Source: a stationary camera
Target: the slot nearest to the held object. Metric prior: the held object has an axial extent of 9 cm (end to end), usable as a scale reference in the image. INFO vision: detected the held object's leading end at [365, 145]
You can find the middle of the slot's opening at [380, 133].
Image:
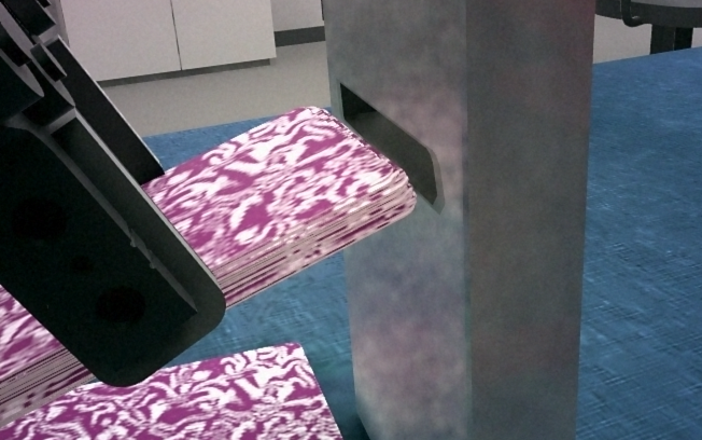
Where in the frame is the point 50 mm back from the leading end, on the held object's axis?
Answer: [128, 263]

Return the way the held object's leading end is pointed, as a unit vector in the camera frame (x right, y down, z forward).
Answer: [0.87, -0.46, 0.20]

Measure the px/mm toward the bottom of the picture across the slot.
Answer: 5.0

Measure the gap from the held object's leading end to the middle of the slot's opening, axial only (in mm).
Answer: 4.2 mm

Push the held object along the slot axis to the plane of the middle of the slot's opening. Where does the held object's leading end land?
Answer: [385, 142]

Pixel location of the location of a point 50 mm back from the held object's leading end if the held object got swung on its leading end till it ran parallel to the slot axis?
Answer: [98, 183]

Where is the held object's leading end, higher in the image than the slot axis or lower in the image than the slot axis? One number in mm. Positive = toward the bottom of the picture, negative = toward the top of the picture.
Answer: 2.0

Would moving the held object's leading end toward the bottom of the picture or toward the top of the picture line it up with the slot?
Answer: up

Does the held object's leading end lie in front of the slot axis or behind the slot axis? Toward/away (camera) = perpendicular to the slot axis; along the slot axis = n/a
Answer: in front

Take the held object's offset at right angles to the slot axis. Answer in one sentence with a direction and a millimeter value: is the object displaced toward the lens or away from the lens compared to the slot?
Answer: It is displaced 2.5 mm toward the lens.

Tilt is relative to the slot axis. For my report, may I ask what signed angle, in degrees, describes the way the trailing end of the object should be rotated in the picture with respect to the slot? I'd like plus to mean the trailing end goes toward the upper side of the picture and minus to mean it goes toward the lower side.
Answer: +18°

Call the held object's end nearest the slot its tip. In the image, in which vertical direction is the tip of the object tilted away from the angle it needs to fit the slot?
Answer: Up

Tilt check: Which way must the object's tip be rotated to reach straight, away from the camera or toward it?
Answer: The tip must be rotated 2° away from the camera.
